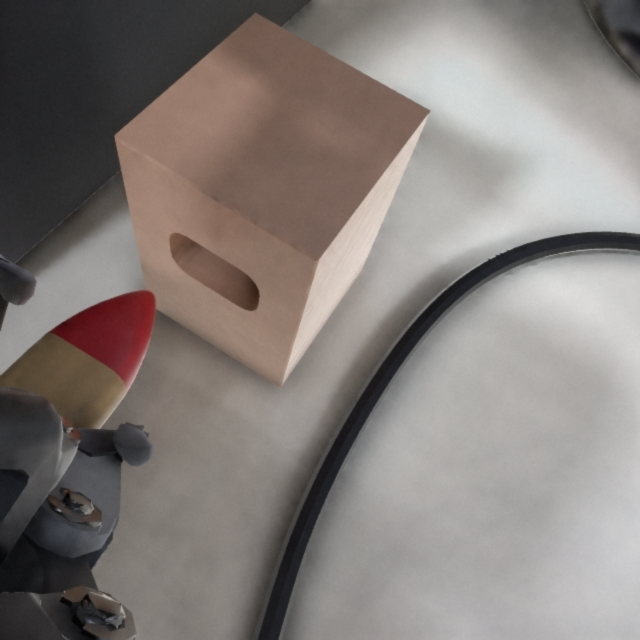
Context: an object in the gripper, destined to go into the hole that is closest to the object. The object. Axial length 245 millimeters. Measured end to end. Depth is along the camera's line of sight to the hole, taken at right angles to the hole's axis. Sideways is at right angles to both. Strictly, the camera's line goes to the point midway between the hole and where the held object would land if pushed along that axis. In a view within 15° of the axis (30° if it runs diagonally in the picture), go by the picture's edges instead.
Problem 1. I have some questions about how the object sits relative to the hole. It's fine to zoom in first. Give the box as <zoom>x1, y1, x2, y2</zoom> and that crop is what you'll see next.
<zoom>30, 100, 300, 370</zoom>
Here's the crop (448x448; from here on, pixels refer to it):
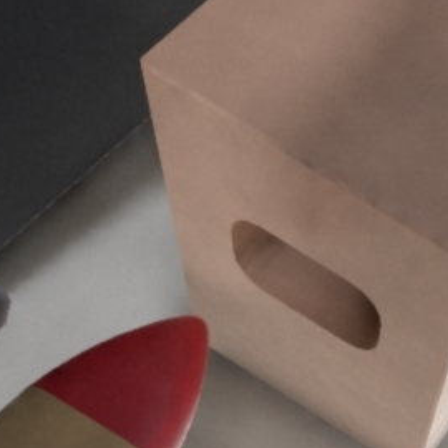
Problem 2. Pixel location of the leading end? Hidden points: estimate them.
(200, 322)
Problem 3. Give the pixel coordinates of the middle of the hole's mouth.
(305, 287)
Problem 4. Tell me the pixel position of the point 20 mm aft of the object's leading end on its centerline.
(116, 413)
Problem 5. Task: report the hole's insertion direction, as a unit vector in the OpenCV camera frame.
[0.51, -0.73, 0.46]
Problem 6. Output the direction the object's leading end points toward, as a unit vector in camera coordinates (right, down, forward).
[0.47, -0.70, 0.54]
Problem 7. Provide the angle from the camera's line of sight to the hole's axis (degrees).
65°
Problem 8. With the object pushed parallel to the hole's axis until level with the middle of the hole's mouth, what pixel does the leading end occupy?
(258, 258)
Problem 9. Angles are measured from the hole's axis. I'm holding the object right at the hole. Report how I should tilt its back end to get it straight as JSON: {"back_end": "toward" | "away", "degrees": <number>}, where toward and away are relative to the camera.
{"back_end": "away", "degrees": 5}
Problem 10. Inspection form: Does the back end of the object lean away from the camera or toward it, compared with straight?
The back end leans 5° toward the camera.
